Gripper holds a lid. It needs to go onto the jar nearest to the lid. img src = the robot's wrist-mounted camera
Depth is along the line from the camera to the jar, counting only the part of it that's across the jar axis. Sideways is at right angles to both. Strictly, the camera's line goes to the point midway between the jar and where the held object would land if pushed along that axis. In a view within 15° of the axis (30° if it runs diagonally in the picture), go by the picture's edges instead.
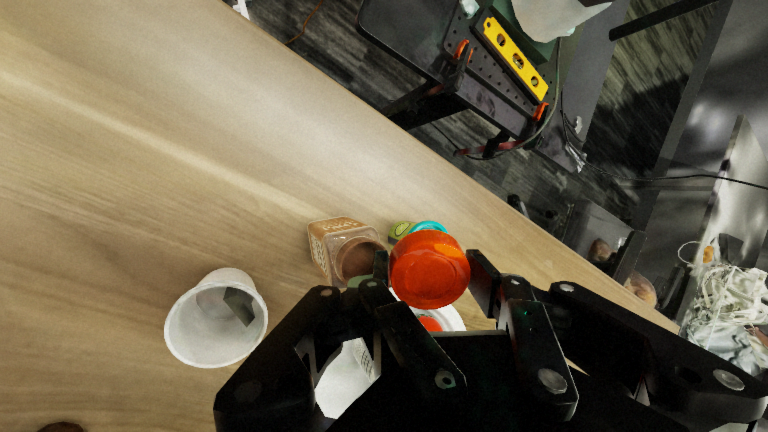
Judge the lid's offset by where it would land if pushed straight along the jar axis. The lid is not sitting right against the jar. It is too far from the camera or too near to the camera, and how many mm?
Too far from the camera, by 12 mm.
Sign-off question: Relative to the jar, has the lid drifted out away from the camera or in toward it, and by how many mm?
Out away from the camera, 12 mm
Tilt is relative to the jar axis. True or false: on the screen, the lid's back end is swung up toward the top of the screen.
False
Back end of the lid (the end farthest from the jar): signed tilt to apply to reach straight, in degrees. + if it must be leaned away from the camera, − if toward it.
10°
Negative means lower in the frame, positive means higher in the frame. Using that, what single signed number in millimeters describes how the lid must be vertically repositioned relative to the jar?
-21 mm
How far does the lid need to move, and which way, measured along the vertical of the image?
21 mm toward the bottom
